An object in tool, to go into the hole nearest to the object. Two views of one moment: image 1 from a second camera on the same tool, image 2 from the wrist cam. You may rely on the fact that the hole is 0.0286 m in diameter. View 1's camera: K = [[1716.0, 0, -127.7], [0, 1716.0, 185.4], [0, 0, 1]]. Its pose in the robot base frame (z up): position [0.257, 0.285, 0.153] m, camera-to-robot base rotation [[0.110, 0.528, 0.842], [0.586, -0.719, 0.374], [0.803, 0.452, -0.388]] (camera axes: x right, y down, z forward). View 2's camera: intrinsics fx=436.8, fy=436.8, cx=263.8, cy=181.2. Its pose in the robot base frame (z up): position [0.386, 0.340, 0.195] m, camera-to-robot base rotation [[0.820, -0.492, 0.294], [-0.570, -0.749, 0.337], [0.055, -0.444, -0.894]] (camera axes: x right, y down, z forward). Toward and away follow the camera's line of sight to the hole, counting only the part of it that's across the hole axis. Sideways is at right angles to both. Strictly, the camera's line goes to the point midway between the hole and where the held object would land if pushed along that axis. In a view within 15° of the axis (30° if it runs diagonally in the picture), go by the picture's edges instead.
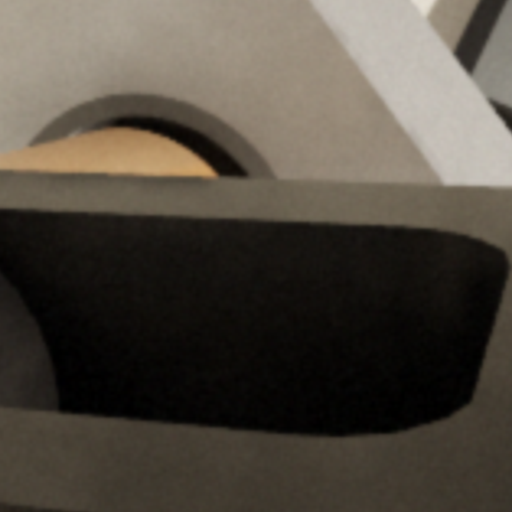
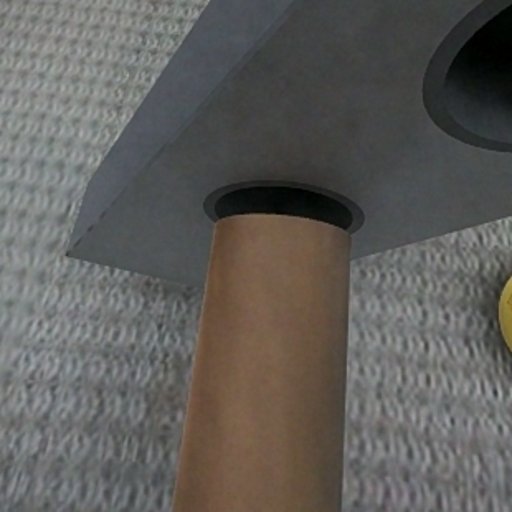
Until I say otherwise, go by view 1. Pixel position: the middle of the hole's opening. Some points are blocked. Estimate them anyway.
(143, 253)

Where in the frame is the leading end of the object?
(129, 264)

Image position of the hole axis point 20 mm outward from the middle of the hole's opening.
(60, 303)

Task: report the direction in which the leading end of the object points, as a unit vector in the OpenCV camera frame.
[0.60, -0.15, 0.78]

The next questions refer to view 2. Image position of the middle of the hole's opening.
(282, 217)

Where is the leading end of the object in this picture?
(282, 233)

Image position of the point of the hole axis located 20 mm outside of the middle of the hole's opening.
(273, 315)

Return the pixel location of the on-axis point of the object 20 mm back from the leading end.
(272, 336)

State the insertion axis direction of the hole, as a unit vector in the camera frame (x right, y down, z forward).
[0.10, -0.89, 0.45]

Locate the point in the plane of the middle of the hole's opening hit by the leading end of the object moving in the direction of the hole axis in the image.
(283, 216)

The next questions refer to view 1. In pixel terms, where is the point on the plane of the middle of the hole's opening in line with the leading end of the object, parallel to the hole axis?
(143, 255)

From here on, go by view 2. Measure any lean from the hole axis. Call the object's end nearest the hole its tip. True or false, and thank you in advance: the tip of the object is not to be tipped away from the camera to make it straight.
False

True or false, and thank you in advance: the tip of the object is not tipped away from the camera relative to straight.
True
